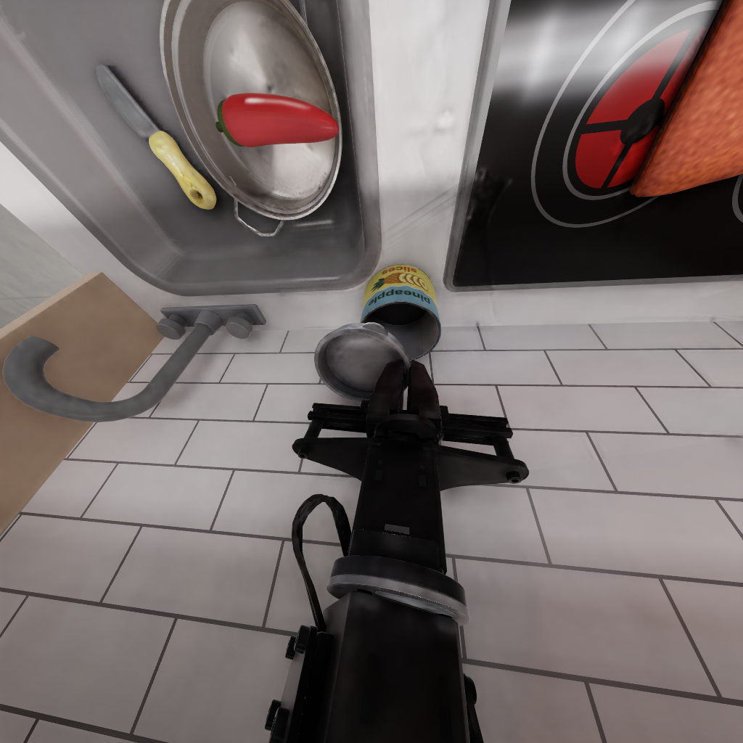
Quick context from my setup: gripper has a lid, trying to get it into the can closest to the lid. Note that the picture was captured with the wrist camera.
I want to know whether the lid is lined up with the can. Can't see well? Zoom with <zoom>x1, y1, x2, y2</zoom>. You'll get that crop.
<zoom>200, 230, 470, 500</zoom>
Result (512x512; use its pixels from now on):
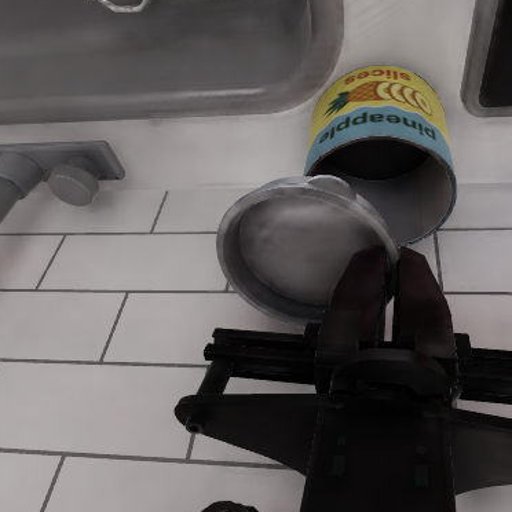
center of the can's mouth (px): [376, 201]
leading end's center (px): [311, 247]
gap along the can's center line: 29.4 mm
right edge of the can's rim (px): [450, 205]
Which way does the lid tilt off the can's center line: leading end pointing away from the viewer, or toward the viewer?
away
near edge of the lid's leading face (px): [313, 176]
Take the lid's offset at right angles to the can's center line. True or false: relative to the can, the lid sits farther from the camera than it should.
False
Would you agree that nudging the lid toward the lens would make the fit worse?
Yes
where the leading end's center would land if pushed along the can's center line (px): [318, 192]
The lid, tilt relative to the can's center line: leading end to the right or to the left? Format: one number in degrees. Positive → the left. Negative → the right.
-5.6
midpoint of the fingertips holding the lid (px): [390, 271]
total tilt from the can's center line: 11.8°
